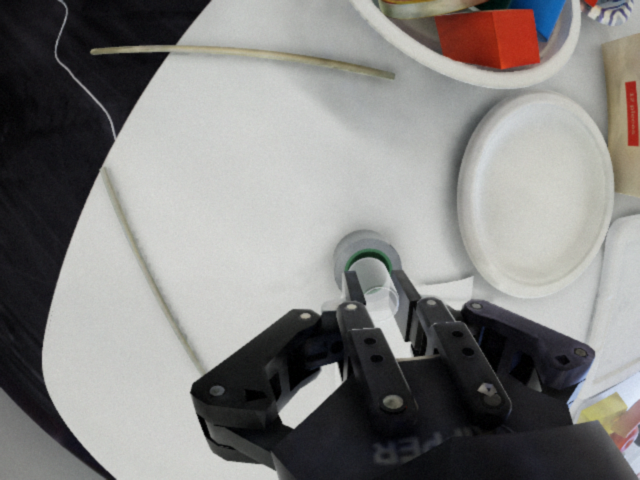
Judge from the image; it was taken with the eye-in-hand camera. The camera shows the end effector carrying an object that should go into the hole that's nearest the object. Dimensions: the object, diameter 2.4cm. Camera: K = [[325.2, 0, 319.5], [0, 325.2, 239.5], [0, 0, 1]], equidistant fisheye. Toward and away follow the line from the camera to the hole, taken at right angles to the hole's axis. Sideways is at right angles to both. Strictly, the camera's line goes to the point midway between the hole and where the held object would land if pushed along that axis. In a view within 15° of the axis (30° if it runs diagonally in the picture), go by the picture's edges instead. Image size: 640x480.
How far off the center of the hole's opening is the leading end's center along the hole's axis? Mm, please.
7.3 mm

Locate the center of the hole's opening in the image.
[368, 271]

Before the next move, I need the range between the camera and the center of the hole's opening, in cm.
19.4 cm

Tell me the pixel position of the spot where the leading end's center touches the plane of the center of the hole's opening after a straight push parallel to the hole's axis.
[365, 272]

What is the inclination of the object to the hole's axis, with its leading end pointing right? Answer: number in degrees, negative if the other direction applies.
-1

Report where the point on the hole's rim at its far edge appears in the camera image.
[375, 289]

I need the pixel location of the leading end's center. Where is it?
[367, 277]

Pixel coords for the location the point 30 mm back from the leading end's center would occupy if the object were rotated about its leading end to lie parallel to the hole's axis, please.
[375, 298]

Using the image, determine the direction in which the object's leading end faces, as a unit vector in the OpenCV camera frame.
[-0.03, -0.29, 0.96]

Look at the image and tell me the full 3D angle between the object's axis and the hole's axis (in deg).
3 degrees
